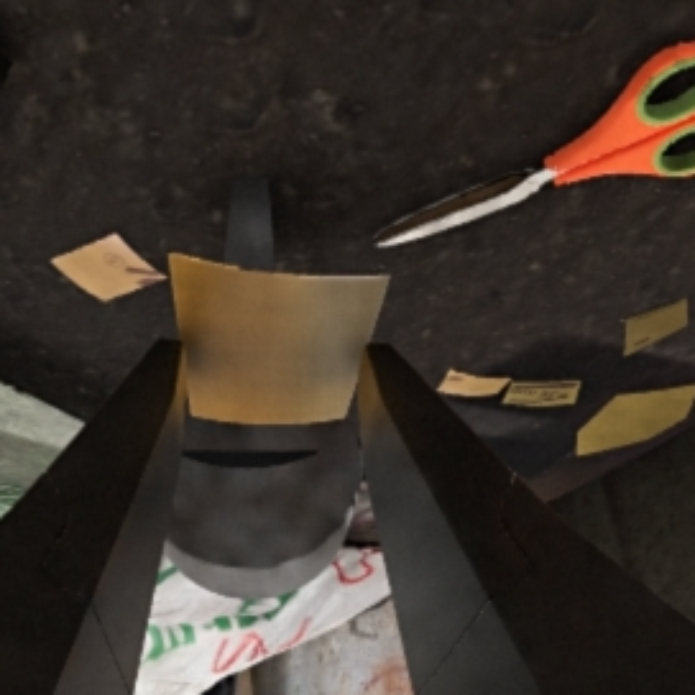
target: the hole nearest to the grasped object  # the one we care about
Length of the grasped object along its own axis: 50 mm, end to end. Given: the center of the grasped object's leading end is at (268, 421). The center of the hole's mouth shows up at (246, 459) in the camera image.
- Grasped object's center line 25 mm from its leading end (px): (267, 355)
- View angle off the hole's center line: 21.3°
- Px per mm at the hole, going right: 4.7
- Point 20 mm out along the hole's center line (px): (242, 422)
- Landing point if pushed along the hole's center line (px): (270, 475)

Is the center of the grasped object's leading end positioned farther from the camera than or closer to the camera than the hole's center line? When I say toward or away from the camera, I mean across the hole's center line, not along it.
Closer

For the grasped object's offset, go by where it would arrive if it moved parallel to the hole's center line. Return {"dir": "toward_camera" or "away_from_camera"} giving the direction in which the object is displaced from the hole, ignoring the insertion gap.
{"dir": "toward_camera"}

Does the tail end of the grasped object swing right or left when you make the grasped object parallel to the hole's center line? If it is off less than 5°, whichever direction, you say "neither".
neither

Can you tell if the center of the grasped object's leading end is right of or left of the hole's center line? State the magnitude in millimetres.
4.9 mm right

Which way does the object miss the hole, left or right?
right

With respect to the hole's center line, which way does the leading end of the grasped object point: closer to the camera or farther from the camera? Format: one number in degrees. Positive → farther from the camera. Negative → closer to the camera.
0.0
